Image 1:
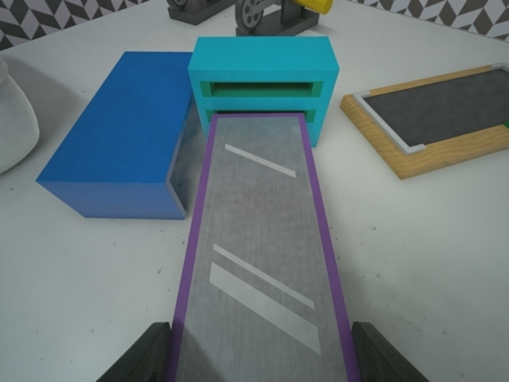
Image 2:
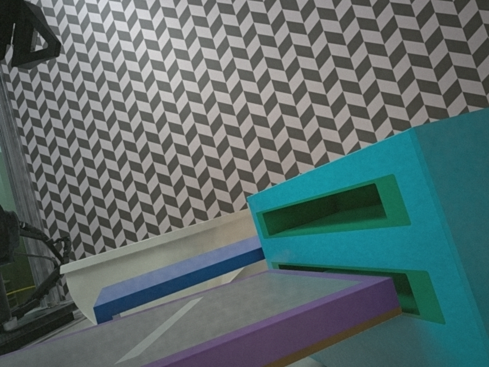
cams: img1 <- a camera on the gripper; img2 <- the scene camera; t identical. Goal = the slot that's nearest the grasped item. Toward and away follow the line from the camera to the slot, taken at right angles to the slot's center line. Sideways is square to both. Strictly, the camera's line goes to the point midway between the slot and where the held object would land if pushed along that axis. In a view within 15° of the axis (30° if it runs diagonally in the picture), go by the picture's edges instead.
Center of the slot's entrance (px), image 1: (260, 116)
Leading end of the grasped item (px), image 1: (257, 118)
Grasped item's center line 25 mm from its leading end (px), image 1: (258, 139)
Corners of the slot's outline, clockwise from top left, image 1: (214, 110), (307, 110), (305, 121), (216, 121)
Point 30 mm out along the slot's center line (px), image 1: (260, 143)
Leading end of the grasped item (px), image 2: (319, 284)
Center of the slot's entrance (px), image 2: (328, 282)
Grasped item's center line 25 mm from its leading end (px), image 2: (252, 309)
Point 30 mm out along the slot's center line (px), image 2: (248, 318)
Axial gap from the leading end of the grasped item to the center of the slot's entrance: 2.3 mm
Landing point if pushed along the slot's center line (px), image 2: (325, 282)
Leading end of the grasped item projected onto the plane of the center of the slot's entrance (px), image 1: (257, 116)
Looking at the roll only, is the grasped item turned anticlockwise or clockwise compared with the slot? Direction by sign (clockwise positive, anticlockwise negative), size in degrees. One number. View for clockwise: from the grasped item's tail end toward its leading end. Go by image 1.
-1
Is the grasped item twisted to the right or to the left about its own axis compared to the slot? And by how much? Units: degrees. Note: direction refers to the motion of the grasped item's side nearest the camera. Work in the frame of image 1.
1 degree left
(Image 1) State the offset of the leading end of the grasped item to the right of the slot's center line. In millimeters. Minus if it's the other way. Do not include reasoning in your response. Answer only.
-2.3
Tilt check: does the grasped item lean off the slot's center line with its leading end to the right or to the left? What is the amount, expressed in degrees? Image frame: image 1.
1 degree left
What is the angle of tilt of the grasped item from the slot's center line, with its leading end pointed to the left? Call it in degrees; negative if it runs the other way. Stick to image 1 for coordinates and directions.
1
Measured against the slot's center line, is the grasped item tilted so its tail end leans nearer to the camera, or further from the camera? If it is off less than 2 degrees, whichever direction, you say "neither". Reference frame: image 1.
Nearer
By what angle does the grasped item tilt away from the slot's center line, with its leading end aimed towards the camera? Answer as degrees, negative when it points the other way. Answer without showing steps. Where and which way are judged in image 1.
-3
